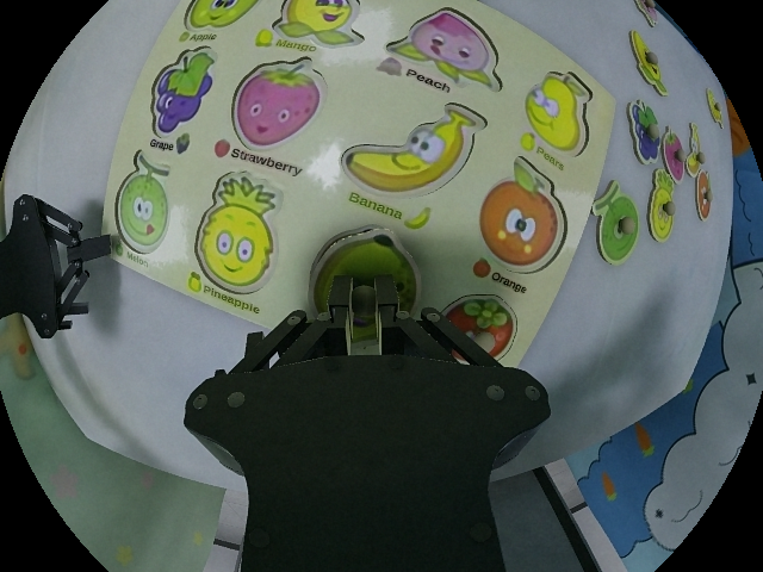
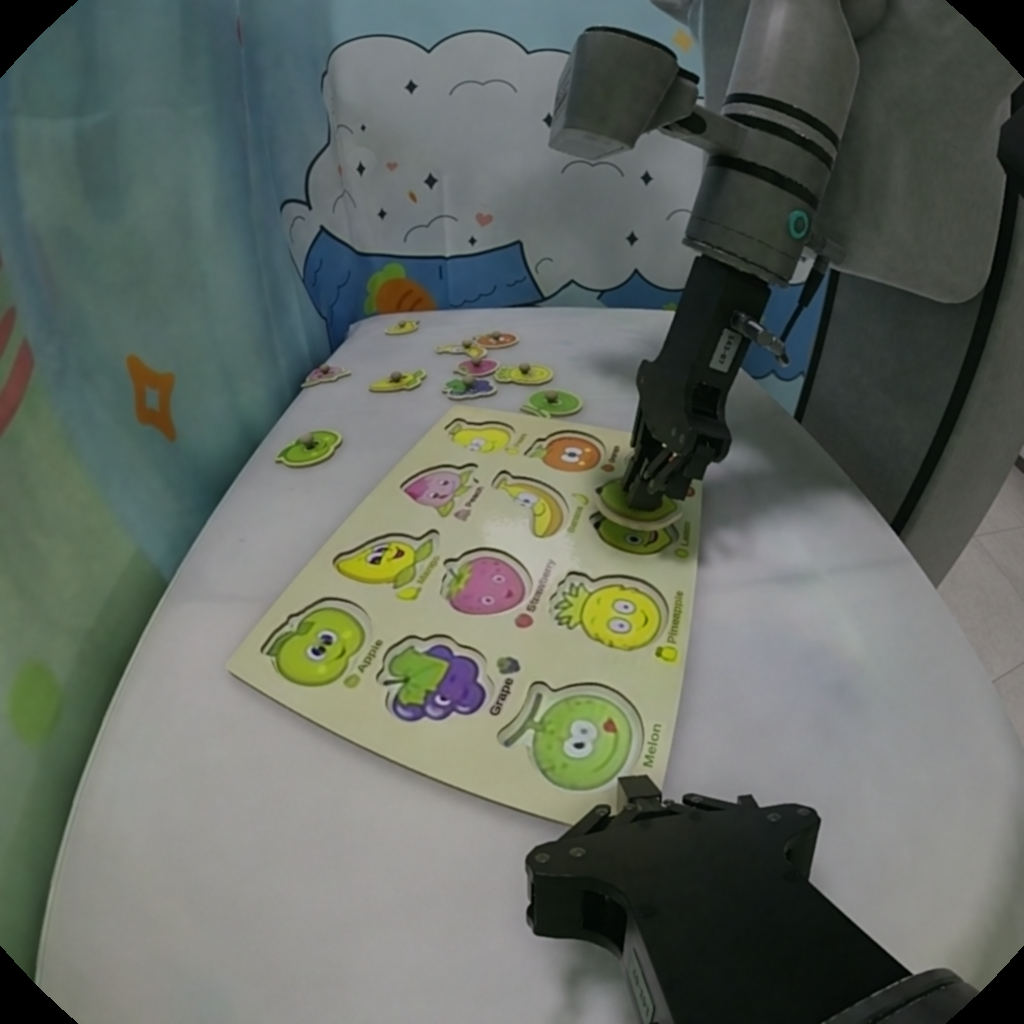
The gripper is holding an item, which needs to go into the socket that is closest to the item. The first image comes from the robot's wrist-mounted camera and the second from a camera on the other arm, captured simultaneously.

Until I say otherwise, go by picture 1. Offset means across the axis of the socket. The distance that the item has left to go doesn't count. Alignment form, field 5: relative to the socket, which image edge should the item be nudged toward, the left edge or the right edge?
Left edge
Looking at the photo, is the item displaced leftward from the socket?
No
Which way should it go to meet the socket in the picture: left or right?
Left
